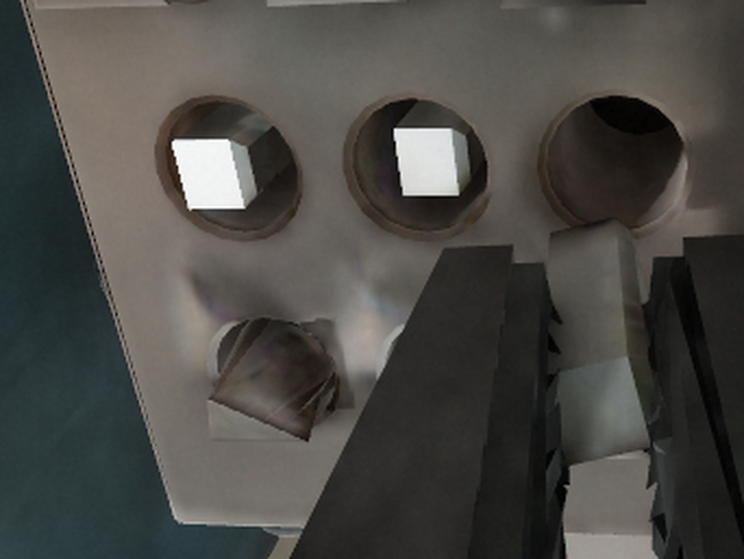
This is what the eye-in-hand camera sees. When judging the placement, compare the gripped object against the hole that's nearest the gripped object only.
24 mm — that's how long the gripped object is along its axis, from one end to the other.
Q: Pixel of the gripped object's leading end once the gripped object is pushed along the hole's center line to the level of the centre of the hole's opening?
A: [613, 200]
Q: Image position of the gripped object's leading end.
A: [598, 260]
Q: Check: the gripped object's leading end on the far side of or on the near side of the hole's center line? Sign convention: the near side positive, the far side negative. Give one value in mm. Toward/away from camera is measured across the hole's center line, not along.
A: -2.8
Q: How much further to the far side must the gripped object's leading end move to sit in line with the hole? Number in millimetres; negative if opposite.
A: -2.8
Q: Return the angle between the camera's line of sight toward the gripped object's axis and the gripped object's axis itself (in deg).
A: 21°
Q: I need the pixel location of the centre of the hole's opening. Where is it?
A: [615, 167]
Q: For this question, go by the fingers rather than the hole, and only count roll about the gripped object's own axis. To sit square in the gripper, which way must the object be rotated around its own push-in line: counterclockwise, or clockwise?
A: It must be rotated clockwise, by 12 degrees.
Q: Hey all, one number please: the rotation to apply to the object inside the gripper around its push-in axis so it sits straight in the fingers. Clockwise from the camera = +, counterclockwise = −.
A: 12°
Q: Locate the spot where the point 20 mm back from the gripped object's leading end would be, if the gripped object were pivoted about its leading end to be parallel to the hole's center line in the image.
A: [565, 394]
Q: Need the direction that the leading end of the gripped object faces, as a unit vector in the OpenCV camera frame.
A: [-0.01, -0.48, 0.87]
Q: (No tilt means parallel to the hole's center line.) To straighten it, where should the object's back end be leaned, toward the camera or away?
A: It should be leaned away from the camera.
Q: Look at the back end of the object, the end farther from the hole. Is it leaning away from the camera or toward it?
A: Toward it
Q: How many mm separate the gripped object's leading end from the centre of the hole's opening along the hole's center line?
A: 12.8 mm
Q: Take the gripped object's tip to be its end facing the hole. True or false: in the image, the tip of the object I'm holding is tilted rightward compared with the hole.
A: False
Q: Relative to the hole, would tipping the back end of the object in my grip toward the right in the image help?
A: No
